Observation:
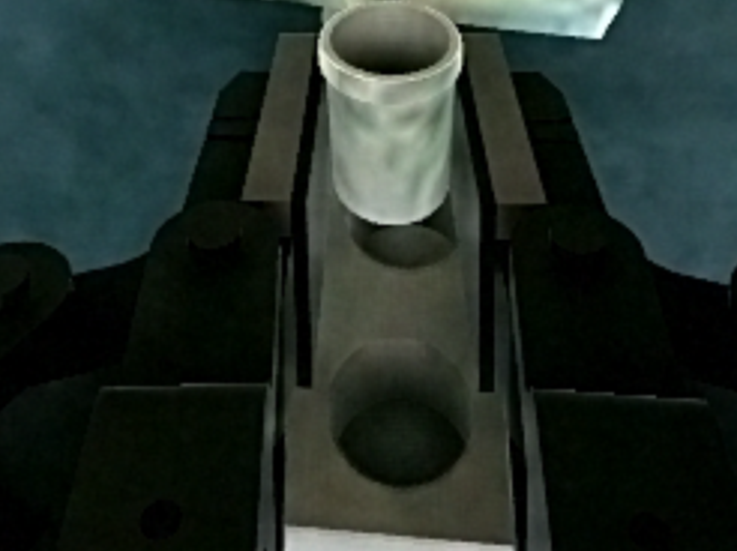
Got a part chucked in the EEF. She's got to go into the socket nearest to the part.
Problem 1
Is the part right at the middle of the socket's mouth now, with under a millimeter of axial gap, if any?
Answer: no
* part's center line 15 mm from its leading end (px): [390, 86]

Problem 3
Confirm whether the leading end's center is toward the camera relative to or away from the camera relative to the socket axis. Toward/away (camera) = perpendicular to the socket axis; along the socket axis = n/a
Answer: away

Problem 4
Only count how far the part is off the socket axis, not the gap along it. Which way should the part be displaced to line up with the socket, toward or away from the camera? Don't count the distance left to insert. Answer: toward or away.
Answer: toward

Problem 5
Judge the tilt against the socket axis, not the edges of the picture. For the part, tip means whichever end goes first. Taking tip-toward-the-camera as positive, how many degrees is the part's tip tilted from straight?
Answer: 7 degrees

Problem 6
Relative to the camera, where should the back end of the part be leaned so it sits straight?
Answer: Toward the camera
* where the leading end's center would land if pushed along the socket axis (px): [396, 340]
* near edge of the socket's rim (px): [402, 487]
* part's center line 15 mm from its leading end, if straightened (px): [388, 96]
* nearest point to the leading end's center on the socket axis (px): [394, 249]
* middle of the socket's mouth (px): [399, 407]
